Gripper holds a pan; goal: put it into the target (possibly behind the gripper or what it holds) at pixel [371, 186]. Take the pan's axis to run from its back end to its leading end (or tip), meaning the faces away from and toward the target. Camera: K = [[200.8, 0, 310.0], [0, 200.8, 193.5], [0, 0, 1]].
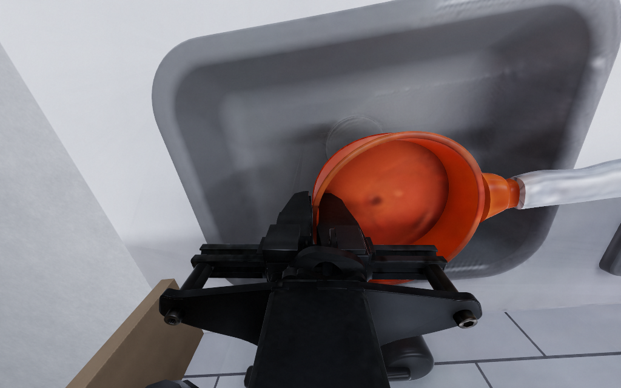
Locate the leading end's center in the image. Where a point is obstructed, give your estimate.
(380,201)
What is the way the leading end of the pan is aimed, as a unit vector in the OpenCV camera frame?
[0.01, -0.40, 0.92]
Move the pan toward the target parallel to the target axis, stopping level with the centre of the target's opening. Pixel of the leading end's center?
(380,201)
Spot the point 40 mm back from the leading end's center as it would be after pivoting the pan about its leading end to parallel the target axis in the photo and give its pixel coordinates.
(406,239)
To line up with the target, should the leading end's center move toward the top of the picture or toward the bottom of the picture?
up
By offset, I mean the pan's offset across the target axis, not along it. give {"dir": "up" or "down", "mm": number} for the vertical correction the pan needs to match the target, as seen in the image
{"dir": "up", "mm": 10.4}
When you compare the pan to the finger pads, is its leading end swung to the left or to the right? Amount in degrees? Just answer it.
0°
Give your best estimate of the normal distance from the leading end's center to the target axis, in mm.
12.3 mm
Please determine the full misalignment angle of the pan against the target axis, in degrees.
0°
